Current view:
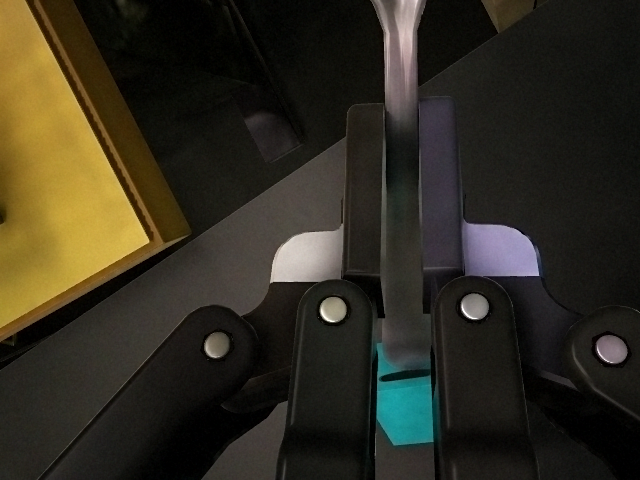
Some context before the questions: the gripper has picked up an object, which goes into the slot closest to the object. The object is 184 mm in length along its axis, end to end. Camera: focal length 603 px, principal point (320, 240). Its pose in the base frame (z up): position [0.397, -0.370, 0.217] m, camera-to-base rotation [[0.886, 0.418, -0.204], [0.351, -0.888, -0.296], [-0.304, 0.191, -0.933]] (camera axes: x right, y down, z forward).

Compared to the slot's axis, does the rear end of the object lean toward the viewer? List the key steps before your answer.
Leading end at (408, 368)
50 mm back along its center line: (402, 265)
If it were straight, that would be at (352, 261)
The difference has a component of 21.8 px toward the viewer
At about 2.62 px/mm, that's 21.8 / 2.62 = 8.3 mm
Its rear end leans asin(8.3 / 50) = 10° that way, so its leading end points away from the viewer
Answer: yes
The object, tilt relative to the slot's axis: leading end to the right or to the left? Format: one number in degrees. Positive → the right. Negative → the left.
-12
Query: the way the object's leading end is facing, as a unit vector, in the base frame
[0.25, -0.77, -0.59]
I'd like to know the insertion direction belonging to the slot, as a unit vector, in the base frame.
[0.50, -0.66, -0.56]
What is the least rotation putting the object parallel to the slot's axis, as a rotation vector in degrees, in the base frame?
[2, -9, 13]
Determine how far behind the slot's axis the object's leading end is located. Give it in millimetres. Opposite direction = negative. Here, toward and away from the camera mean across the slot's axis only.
-0.7
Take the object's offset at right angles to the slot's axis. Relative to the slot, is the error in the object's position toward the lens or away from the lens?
Toward the lens
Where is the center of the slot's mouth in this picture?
(405, 374)
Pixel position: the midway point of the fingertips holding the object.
(403, 128)
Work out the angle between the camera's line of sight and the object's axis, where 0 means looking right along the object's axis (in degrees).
31
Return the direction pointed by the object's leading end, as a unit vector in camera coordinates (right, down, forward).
[0.13, 0.67, 0.73]
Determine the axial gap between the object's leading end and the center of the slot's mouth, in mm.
3.2
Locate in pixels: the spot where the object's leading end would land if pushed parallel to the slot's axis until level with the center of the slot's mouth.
(411, 373)
